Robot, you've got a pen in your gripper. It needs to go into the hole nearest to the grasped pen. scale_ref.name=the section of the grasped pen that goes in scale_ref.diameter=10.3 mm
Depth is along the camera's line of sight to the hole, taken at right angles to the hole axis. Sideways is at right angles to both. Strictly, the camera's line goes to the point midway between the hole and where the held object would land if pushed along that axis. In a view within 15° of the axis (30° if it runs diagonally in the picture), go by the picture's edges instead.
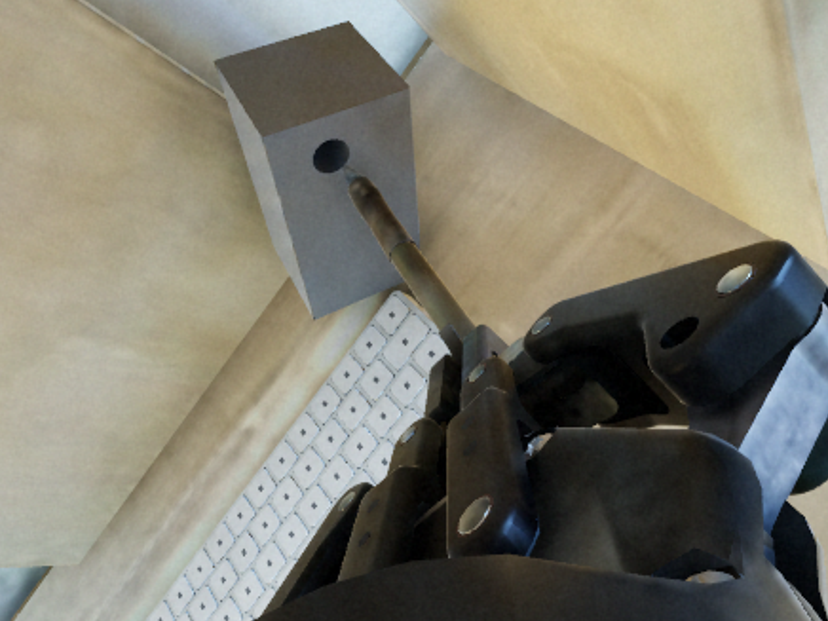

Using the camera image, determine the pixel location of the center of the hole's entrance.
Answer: (331,156)

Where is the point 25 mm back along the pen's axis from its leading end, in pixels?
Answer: (373,206)

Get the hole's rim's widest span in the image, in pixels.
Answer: 39

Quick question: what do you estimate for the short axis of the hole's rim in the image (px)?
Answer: 31

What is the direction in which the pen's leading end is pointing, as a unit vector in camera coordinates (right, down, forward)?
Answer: [-0.47, -0.68, 0.56]

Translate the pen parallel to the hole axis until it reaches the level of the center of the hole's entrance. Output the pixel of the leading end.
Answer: (334,151)

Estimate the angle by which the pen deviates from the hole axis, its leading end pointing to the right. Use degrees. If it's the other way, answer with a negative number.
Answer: 1
